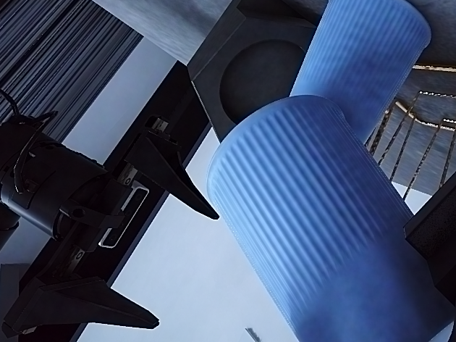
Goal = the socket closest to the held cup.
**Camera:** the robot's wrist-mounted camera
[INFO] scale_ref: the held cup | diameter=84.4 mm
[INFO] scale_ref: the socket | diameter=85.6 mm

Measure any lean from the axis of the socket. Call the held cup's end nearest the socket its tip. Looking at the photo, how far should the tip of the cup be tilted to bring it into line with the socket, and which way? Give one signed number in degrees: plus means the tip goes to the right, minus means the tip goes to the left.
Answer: 8.1°
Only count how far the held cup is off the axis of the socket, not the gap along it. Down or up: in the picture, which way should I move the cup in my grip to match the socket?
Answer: down
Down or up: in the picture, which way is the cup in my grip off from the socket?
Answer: up
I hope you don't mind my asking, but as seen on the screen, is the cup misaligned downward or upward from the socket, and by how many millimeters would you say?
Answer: Upward, 11 mm
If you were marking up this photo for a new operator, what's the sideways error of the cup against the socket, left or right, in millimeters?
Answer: Left, 27 mm
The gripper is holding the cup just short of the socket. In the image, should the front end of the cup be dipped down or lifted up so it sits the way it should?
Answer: down
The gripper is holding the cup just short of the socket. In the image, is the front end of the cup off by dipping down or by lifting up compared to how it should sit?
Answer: up
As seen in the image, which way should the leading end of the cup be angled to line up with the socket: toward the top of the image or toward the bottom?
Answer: bottom
